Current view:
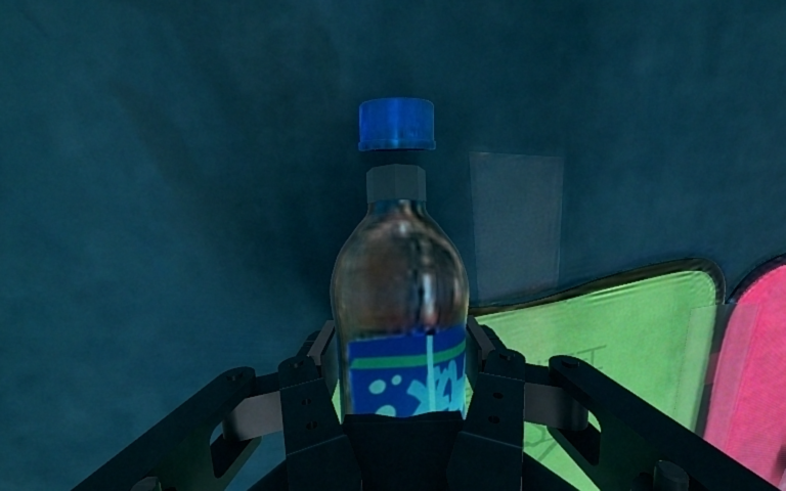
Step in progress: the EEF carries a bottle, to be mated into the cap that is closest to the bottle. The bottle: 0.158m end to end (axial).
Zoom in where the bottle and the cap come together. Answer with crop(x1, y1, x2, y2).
crop(280, 110, 560, 390)
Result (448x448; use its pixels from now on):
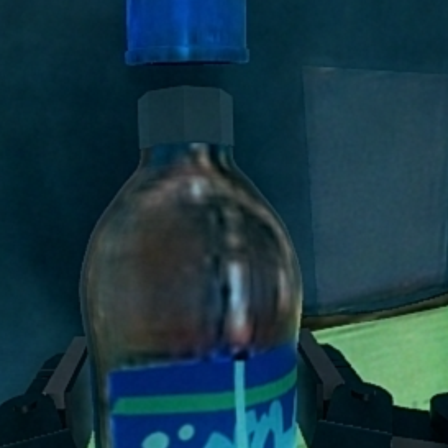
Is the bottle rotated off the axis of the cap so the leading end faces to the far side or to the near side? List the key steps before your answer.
If it were straight, the bottle would be seen about 92° from end-on
It's seen about 76° from end-on
Its back end leans 92 - 76 = 16° to the near side, so its leading end points to the far side
Answer: far side
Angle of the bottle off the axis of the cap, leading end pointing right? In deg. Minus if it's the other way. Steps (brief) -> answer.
Leading end at (184,98)
50 mm back along its center line: (190,280)
If it were straight, that would be at (187,268)
The difference has a component of 2.9 px right
At about 3.47 px/mm, that's 2.9 / 3.47 = 0.8 mm
Its back end leans asin(0.8 / 50) = 1° that way, so its leading end points left
Answer: -1
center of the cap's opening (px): (187,63)
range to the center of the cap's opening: 13.1 cm
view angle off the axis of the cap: 88°
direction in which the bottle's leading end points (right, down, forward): [-0.03, -1.00, 0.00]
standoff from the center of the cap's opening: 8.9 mm
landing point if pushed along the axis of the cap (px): (184,64)
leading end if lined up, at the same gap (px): (187,99)
